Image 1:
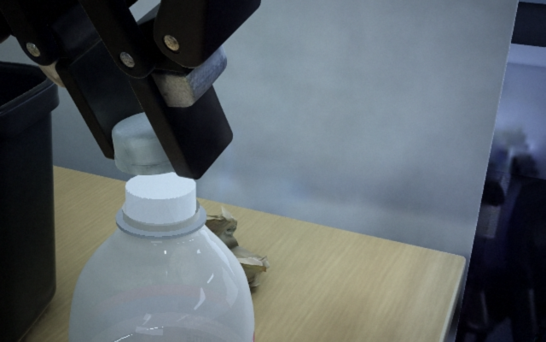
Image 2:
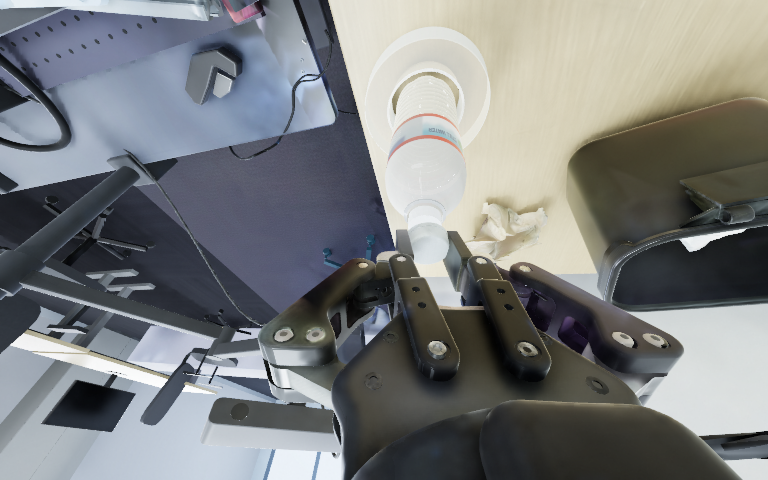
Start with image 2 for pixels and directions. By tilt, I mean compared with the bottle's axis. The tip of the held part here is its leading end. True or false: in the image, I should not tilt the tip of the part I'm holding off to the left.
True
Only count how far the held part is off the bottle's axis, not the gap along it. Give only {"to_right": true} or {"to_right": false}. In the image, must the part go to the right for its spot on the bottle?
{"to_right": false}
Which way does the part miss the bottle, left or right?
right
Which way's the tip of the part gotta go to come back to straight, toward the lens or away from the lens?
Toward
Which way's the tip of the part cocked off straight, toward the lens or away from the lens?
Away
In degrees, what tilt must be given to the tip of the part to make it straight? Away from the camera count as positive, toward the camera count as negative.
-5°
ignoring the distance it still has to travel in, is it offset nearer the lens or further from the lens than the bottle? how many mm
further from the lens, 1.5 mm
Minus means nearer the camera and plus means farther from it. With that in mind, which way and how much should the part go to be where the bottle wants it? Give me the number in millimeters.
-1.5 mm
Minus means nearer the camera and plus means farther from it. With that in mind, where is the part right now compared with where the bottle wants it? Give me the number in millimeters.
+1.5 mm
